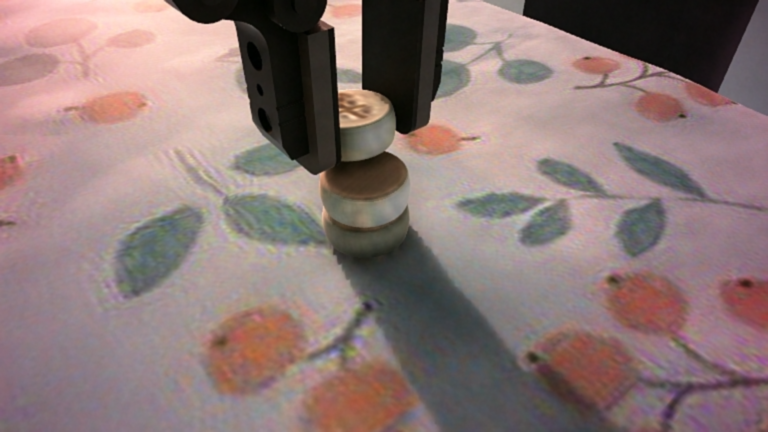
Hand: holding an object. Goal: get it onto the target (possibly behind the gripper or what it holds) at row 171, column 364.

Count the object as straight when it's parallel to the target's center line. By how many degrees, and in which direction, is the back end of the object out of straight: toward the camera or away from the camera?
4°, away from the camera
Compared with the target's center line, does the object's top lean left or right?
Left
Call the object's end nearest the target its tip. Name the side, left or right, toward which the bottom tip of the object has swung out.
right
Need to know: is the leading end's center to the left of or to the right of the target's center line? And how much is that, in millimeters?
3 mm left
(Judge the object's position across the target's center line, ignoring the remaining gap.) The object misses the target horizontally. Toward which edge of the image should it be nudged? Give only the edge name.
right
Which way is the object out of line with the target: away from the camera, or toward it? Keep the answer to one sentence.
It is out of line away from the camera.
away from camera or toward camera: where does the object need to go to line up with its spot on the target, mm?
toward camera, 10 mm
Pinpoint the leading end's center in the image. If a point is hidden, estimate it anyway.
(351, 140)
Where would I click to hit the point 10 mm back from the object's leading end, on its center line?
(348, 107)
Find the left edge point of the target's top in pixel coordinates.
(319, 173)
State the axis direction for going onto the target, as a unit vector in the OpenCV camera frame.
[0.01, 0.74, 0.67]
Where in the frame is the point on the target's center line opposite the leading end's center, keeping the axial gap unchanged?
(363, 161)
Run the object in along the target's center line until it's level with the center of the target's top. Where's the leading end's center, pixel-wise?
(352, 149)
